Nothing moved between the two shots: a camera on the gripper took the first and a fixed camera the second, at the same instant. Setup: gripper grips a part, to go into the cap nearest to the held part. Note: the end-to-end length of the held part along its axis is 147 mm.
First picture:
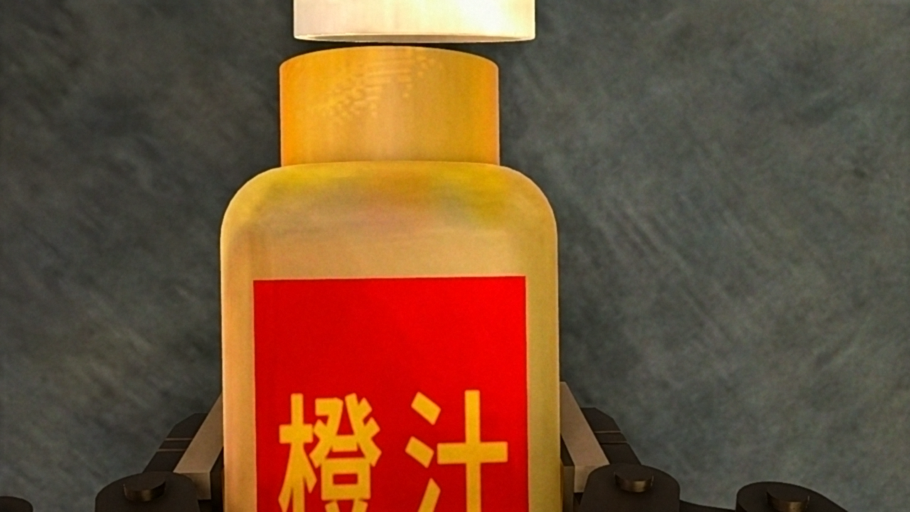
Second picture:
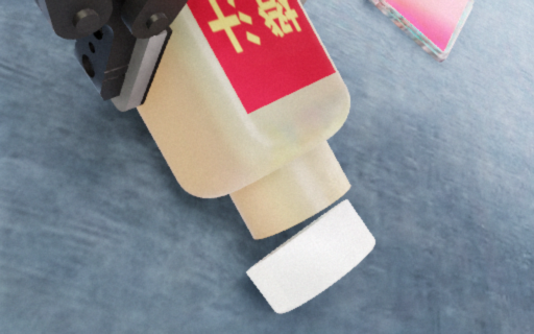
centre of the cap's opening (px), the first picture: (415, 38)
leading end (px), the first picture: (390, 71)
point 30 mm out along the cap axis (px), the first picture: (416, 217)
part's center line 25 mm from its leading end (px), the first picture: (392, 226)
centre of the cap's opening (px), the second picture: (296, 235)
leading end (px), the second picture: (301, 210)
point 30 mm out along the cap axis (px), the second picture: (242, 159)
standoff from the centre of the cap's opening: 5.3 mm
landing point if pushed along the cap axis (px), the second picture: (311, 224)
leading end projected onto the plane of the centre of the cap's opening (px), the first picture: (389, 37)
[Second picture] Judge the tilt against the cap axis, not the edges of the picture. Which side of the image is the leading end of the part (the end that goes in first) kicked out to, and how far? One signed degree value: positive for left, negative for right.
7°
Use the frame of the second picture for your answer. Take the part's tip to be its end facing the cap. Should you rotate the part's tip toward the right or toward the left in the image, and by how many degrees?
Toward the right, 7°
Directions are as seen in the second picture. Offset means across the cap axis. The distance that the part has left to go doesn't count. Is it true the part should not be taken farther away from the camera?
No
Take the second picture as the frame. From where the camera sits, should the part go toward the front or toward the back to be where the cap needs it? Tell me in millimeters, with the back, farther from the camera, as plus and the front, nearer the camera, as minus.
+0.9 mm
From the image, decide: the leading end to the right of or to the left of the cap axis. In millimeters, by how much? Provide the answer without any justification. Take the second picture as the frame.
5.8 mm right
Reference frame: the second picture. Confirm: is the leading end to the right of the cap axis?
yes
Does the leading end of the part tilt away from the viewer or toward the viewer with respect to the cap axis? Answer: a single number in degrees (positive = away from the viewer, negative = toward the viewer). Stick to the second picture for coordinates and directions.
10
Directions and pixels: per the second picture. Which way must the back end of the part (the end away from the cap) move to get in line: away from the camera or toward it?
Away from the camera
